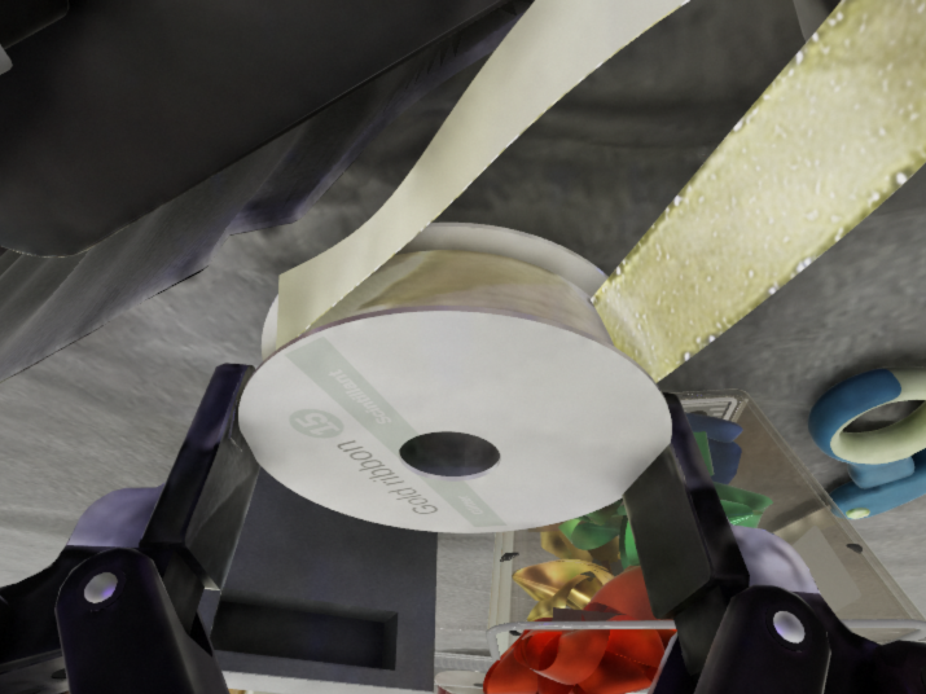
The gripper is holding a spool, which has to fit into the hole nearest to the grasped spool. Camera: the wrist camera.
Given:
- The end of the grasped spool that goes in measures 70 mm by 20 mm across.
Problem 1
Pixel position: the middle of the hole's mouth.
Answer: (309, 629)
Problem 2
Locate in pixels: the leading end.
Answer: (388, 490)
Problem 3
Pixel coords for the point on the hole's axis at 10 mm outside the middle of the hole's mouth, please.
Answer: (314, 623)
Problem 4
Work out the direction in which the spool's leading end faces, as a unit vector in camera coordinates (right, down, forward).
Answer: [-0.38, 0.57, 0.73]
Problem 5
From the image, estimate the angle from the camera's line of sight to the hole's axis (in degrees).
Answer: 15°
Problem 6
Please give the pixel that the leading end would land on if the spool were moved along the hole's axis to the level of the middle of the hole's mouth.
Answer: (321, 583)
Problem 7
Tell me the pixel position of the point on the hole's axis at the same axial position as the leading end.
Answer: (376, 551)
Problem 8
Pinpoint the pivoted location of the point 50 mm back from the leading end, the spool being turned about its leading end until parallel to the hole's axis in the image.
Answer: (462, 386)
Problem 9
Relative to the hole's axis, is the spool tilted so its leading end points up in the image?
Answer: Yes
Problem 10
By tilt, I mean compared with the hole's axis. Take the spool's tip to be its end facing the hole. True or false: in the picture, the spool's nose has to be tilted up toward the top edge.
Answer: False
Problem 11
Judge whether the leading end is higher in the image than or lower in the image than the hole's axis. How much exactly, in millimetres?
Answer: Higher, 17 mm
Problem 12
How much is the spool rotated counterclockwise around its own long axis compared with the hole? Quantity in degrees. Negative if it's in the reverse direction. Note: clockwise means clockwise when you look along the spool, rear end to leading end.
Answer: 0
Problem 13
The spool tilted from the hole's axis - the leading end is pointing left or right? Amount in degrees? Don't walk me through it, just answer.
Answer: Left, 1°
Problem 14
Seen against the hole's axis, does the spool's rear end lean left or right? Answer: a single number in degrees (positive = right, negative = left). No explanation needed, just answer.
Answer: 1
